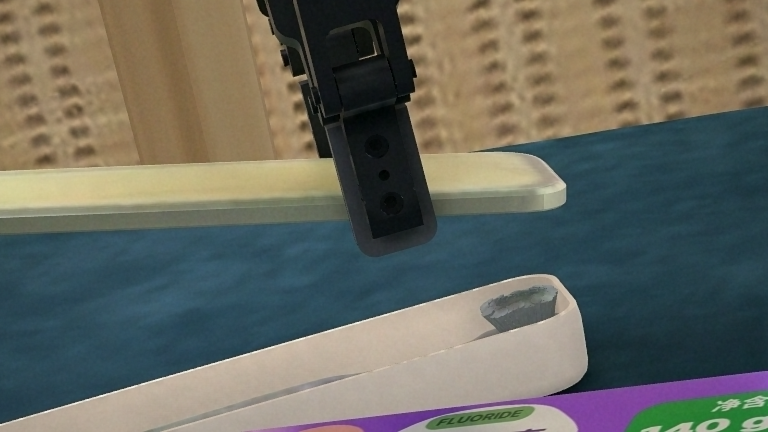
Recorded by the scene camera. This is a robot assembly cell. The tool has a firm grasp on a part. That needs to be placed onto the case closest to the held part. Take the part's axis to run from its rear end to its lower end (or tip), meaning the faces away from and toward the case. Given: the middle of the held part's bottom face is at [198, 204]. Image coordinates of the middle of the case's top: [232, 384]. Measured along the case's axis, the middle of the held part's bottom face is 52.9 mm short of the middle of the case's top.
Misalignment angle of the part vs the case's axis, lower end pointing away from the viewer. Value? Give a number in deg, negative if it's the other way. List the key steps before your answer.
If it were straight, the part would be seen about 76° from end-on
It's seen about 77° from end-on
Its rear end leans 77 - 76 = 1° away from the viewer, so its lower end points toward the viewer
Final answer: -1

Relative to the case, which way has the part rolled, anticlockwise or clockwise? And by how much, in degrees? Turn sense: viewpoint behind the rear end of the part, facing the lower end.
0°

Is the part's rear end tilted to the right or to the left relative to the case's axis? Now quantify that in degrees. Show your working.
Lower end at [198, 204]
10 mm back along its center line: [197, 168]
If it were straight, that would be at [188, 170]
The difference has a component of 8.7 px to the right
At about 3.67 px/mm, that's 8.7 / 3.67 = 2.4 mm
Its rear end leans asin(2.4 / 10) = 14° that way, so its lower end points to the left
Final answer: right, 14°
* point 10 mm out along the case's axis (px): [223, 351]
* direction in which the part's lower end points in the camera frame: [0.01, 0.97, 0.23]
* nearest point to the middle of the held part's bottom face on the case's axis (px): [183, 206]
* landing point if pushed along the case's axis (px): [247, 382]
